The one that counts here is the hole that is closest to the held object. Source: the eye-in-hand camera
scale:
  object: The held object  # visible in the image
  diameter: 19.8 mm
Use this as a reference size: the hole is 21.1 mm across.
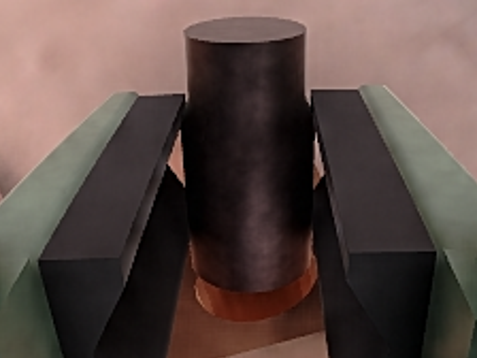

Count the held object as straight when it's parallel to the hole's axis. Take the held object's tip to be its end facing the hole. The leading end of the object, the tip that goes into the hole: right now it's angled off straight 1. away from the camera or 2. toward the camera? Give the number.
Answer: 2

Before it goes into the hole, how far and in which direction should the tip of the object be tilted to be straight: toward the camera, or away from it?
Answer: 6° away from the camera

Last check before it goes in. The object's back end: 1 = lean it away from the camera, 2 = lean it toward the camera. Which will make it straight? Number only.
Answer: 2

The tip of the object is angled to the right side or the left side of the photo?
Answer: It is angled to the left side.
